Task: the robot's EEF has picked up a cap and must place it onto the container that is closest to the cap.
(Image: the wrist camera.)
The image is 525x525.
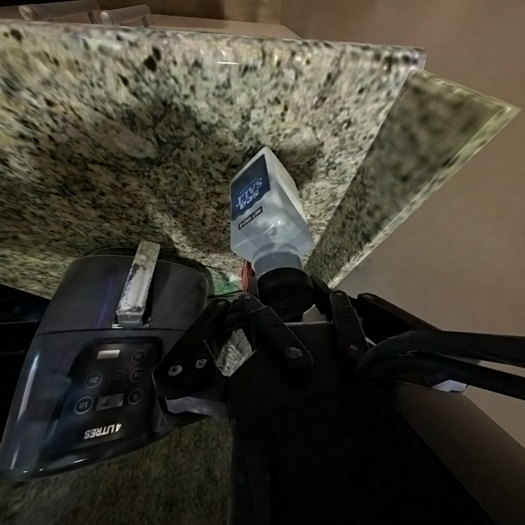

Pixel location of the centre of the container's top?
(279, 278)
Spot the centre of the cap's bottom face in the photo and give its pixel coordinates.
(283, 286)
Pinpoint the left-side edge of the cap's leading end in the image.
(255, 291)
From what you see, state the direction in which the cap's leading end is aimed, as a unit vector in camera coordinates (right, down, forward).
[-0.06, -0.68, 0.73]
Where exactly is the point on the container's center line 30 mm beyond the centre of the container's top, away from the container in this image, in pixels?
(284, 308)
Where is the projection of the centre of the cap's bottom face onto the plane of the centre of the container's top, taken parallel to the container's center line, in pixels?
(281, 278)
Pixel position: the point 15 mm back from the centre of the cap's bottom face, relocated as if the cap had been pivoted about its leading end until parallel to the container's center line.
(285, 301)
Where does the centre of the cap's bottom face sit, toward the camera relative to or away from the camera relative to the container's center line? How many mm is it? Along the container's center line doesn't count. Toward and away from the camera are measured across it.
Can't tell exactly from this view: probably between 6.0 mm toward and 5.0 mm away. A closer look or another angle would help.
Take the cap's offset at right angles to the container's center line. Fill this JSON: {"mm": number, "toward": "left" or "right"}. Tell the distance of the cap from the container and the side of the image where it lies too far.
{"mm": 2.1, "toward": "right"}
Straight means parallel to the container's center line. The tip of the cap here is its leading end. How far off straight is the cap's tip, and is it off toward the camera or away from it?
16°, away from the camera
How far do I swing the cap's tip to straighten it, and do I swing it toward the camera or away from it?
16°, toward the camera
